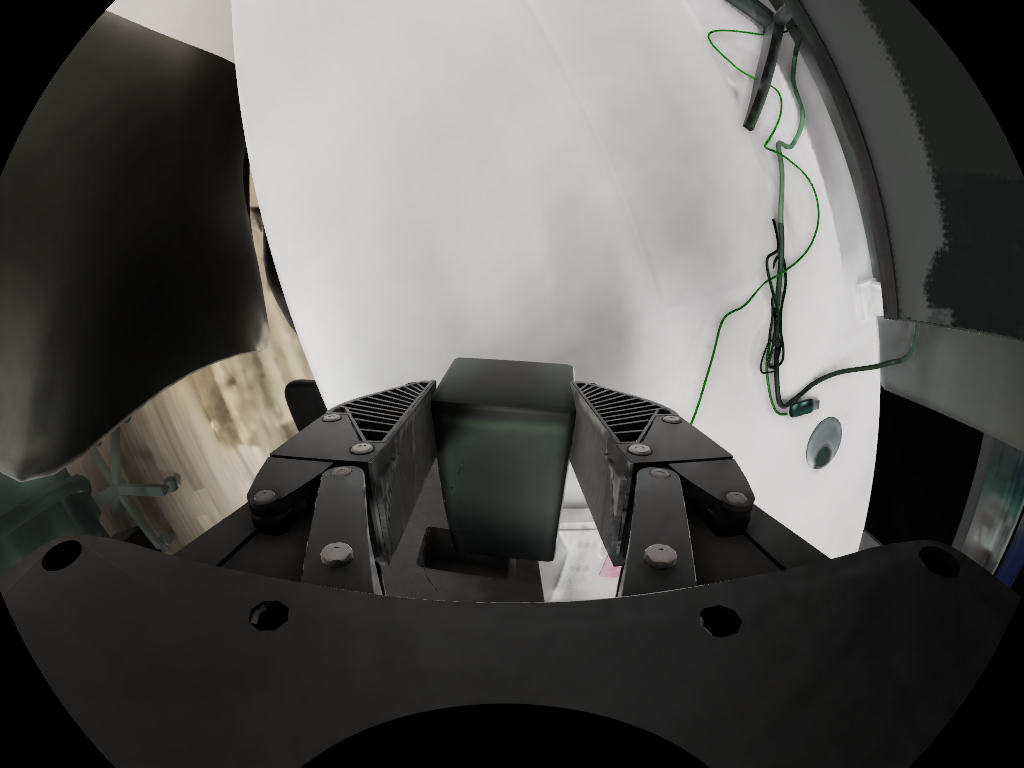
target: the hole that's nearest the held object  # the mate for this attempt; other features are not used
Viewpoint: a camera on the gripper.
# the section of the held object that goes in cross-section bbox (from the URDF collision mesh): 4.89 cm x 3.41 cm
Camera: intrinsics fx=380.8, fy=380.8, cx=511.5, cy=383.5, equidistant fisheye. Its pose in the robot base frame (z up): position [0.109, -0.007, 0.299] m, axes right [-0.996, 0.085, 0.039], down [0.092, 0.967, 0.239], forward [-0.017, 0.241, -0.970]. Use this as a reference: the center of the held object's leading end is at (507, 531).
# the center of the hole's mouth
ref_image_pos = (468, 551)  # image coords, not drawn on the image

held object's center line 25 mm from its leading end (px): (507, 499)
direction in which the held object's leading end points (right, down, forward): [-0.01, 0.86, 0.52]
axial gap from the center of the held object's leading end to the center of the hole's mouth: 19.6 mm
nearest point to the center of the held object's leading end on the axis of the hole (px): (473, 522)
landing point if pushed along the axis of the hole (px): (501, 560)
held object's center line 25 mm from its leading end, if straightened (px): (516, 489)
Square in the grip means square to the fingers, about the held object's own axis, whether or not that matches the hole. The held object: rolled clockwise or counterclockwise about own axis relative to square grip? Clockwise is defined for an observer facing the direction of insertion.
clockwise
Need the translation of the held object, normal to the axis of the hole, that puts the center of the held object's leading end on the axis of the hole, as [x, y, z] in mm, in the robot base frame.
[16.9, -4.5, -4.1]
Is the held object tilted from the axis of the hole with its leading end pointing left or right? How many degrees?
8 deg right
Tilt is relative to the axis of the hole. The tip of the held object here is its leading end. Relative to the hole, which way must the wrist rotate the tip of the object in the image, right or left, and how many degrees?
Left, 8 degrees
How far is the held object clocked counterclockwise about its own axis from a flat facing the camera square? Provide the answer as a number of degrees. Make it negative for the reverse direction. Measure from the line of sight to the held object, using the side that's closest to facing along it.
-7
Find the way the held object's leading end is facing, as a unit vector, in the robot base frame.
[0.08, 0.95, -0.30]
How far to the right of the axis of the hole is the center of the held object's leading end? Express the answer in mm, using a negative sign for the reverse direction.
+17.8
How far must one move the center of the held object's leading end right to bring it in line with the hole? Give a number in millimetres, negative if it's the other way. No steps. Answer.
-17.8
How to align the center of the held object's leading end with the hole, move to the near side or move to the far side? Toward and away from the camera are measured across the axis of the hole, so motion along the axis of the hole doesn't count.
far side
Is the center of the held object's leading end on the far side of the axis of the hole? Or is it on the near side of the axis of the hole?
near side
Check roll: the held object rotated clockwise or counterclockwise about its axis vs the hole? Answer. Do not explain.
clockwise
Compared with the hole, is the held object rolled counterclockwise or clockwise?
clockwise
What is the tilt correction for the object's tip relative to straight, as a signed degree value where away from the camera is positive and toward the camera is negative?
-18°
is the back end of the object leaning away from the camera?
no
